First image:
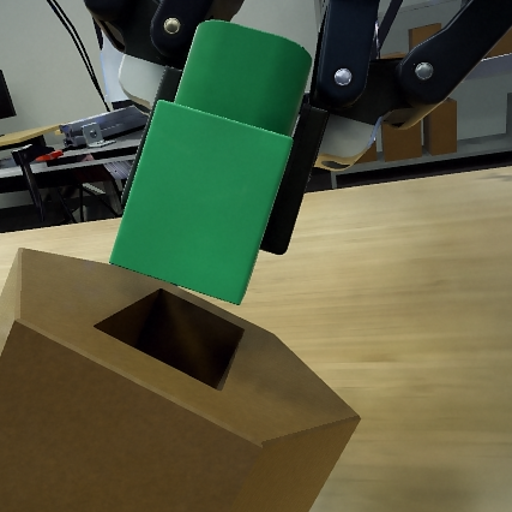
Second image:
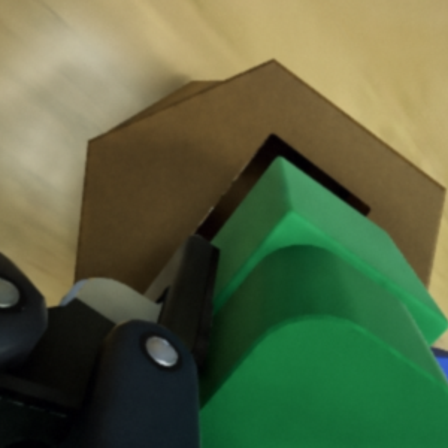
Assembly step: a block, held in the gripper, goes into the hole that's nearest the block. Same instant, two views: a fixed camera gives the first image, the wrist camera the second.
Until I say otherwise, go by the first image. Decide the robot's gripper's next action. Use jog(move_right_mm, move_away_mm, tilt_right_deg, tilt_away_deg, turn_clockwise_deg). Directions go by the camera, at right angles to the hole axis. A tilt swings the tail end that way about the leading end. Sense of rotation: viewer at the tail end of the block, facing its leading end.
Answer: jog(4.0, -2.2, 7, -7, 1)
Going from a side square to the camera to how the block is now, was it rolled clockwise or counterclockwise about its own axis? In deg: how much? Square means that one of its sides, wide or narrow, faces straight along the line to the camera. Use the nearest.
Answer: Clockwise, 7°
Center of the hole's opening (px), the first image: [184, 328]
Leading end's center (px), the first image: [190, 280]
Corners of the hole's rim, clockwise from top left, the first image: [92, 326], [160, 288], [245, 329], [221, 392]
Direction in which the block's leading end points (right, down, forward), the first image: [-0.30, 0.95, 0.07]
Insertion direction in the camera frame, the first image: [-0.41, 0.89, 0.20]
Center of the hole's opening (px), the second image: [245, 264]
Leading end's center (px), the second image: [250, 294]
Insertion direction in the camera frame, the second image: [0.14, -0.09, 0.99]
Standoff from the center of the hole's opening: 13 mm
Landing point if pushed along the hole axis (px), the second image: [253, 279]
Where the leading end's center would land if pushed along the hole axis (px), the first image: [172, 320]
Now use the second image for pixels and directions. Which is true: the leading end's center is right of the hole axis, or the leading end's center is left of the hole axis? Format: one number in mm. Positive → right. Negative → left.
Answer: 3
